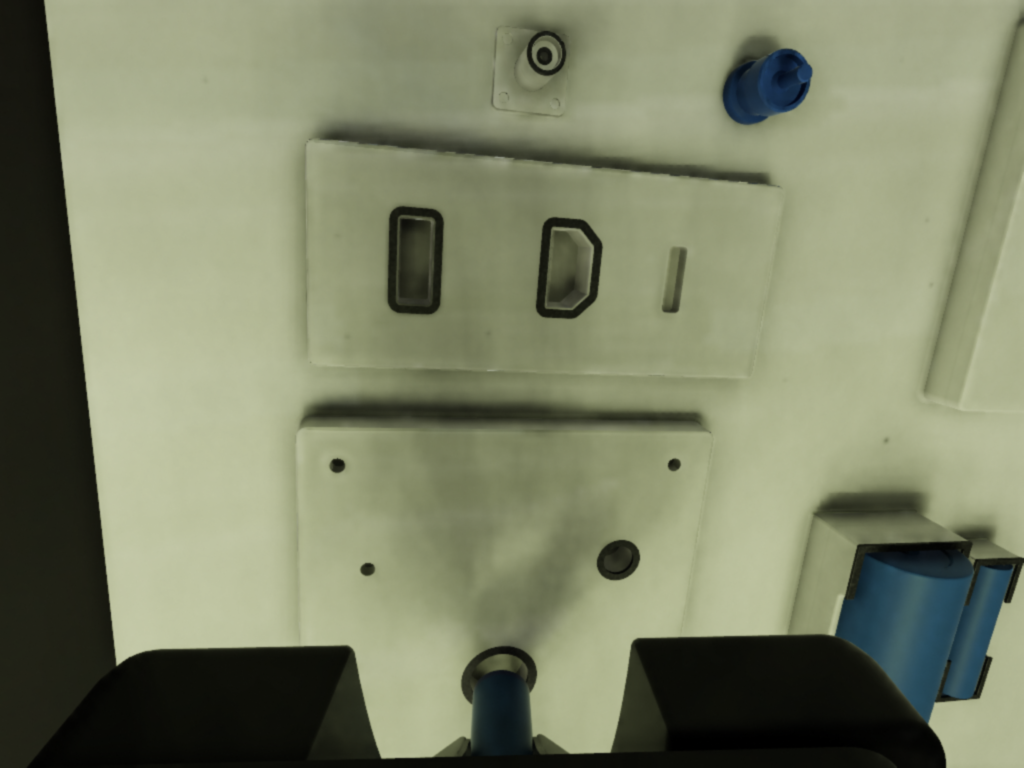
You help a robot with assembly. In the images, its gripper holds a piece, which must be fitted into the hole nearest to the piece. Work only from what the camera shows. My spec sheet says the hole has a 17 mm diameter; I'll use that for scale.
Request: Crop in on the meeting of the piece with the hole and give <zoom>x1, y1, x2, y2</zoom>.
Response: <zoom>390, 598, 560, 768</zoom>
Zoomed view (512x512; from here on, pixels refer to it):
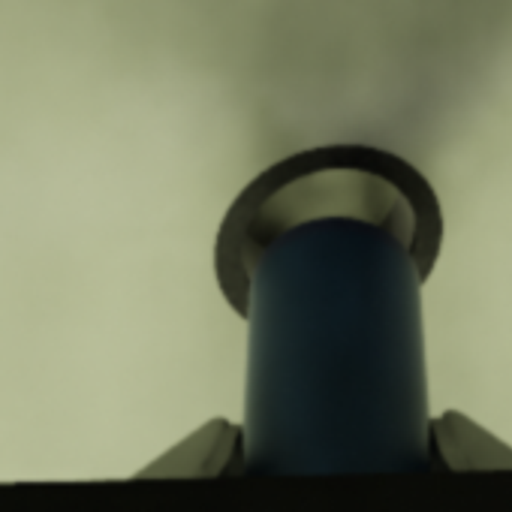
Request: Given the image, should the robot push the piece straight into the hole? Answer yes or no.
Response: No. Tilt the piece's back end 8° right and 5° farther from the camera, pivoting on its leading end. Then push it straight in.
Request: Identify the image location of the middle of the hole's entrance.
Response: (329, 244)
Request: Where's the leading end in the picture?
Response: (335, 287)
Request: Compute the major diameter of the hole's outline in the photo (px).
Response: 180
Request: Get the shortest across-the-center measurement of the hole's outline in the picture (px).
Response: 144
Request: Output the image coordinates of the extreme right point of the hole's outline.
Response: (416, 220)
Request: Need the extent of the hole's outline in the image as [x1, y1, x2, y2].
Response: [241, 168, 415, 318]
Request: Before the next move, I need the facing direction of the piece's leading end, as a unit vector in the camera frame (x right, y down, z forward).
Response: [-0.02, -0.20, 0.98]
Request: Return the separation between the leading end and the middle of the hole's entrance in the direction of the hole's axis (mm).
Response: 5.0
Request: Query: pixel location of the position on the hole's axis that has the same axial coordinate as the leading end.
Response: (338, 283)
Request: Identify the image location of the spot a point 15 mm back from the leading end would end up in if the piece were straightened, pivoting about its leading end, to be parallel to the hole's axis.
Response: (363, 420)
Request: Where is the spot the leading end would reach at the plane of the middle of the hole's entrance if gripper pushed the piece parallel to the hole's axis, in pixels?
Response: (327, 248)
